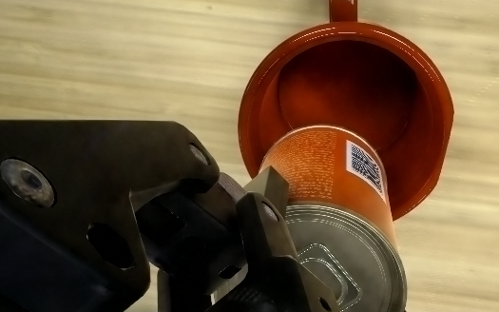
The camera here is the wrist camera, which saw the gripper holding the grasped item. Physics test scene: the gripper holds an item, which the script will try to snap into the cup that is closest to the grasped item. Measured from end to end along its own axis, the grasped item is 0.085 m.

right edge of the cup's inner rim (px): [443, 145]
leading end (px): [321, 186]
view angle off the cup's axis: 18°
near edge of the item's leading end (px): [327, 123]
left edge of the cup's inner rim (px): [246, 128]
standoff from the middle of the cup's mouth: 14.4 mm

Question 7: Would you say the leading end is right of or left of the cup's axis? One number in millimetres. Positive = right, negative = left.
-7.5
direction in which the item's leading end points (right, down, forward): [0.07, -0.39, 0.92]
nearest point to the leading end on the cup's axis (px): [344, 148]

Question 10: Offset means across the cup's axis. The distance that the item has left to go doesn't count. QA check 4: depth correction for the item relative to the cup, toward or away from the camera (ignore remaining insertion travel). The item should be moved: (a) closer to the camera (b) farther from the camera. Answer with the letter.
a

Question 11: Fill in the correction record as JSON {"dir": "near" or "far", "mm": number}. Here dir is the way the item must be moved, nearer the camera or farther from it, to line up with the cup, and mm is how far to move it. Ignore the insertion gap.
{"dir": "near", "mm": 17.6}
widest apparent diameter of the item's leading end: 129 px
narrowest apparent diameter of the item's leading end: 121 px
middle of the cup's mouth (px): [344, 137]

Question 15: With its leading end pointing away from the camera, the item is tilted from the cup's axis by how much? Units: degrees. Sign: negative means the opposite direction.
3

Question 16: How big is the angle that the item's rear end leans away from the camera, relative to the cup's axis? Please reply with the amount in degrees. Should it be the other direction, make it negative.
-3
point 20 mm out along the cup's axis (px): [343, 153]
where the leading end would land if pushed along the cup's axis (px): [323, 173]
